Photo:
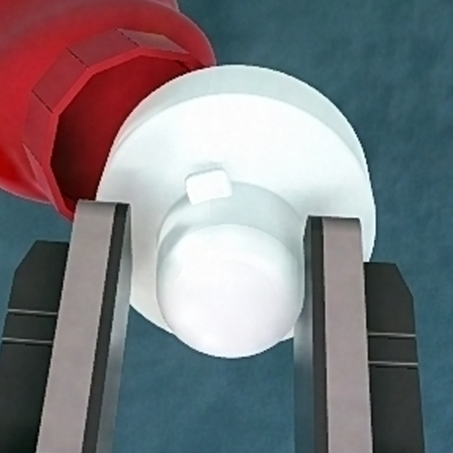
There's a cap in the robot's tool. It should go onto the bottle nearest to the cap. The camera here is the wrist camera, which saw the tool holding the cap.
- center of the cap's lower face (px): [236, 189]
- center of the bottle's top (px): [144, 150]
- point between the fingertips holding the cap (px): [214, 286]
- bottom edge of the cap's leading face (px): [236, 303]
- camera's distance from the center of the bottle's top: 19.3 cm
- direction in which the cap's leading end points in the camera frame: [0.03, -0.42, 0.91]
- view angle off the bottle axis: 29 degrees
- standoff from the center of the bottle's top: 20.7 mm
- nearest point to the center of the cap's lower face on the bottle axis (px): [189, 194]
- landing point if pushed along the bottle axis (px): [188, 146]
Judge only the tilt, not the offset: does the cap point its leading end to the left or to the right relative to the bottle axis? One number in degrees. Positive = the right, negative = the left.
26
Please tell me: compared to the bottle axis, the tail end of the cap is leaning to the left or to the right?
left
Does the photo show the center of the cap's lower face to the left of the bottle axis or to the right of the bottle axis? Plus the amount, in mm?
8.1 mm right
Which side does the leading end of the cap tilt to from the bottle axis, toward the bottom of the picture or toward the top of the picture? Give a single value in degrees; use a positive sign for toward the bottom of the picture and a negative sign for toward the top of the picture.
-1
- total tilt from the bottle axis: 26 degrees
